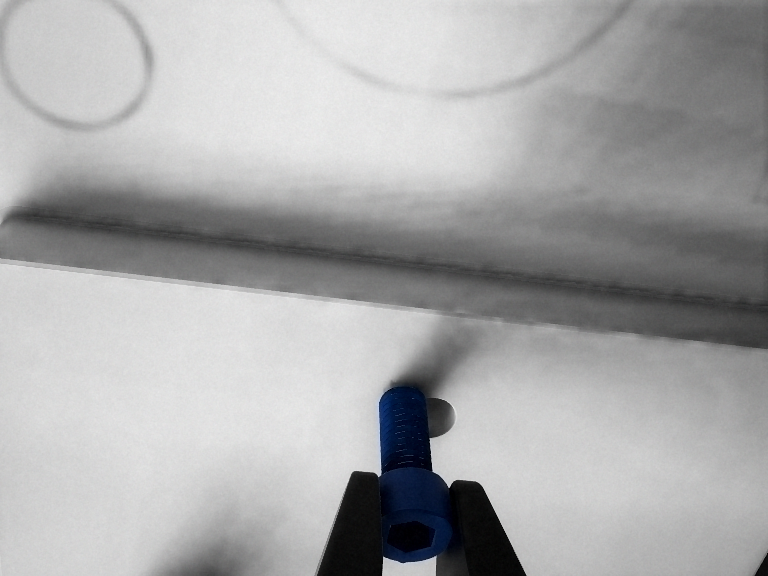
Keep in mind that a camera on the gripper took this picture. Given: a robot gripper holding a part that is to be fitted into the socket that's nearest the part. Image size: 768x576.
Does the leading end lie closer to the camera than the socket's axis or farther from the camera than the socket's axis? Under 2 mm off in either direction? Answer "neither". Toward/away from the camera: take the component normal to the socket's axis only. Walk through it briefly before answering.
Leading end at (402, 401), socket at (430, 418)
Gap along the axis ≈ 0.6 mm
Pushed straight in, it lands at (402, 399)
Its miss has a component of 22.6 px closer to the camera
Scale that way ≈ 4.42 px/mm
Offset = 22.6 / 4.42 = 5.1 mm
Answer: Closer

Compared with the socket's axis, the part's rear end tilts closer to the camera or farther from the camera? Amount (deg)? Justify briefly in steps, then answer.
If it were straight, the part would be seen about 40° from end-on
It's seen about 44° from end-on
Its rear end leans 44 - 40 = 4° farther from the camera, so its leading end points closer to the camera
Answer: 4 deg farther
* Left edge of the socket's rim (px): (404, 421)
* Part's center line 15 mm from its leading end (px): (406, 467)
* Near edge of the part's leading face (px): (400, 383)
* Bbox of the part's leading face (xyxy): [378, 383, 426, 418]
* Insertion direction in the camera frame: [-0.05, -0.54, 0.84]
